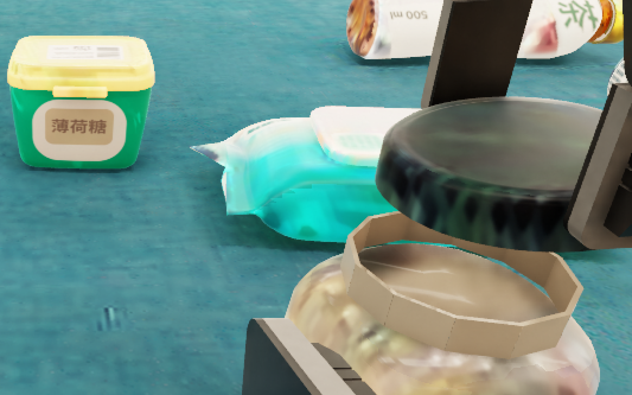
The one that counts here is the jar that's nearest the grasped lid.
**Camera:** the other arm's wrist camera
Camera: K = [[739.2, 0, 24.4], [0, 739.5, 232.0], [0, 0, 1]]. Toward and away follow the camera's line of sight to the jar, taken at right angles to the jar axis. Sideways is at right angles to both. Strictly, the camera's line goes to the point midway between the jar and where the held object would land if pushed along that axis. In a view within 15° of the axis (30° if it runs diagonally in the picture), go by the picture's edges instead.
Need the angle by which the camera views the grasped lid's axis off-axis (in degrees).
64°
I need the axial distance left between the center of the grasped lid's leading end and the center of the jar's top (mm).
23.9 mm
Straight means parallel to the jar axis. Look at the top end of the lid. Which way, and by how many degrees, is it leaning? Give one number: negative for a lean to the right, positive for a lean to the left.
+4°
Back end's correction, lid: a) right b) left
a
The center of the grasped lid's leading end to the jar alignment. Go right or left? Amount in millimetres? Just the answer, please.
left, 5.2 mm
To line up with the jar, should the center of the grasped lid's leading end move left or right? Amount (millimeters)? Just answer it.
left, 5.2 mm
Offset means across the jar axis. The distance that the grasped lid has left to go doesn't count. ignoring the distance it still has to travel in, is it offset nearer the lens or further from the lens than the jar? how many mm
further from the lens, 4.3 mm
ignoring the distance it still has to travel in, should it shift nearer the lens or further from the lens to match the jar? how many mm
nearer the lens, 4.3 mm
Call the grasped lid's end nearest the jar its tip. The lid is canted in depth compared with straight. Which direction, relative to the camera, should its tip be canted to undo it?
Toward the camera
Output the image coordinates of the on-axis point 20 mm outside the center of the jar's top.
(480, 201)
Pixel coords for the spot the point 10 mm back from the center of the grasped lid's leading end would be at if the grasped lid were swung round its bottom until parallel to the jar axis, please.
(519, 155)
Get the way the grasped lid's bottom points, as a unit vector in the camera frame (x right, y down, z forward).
[0.10, 0.85, 0.52]
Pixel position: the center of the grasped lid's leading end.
(507, 187)
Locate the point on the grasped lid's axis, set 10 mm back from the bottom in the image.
(516, 155)
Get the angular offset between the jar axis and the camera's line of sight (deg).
61°
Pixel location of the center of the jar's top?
(459, 260)
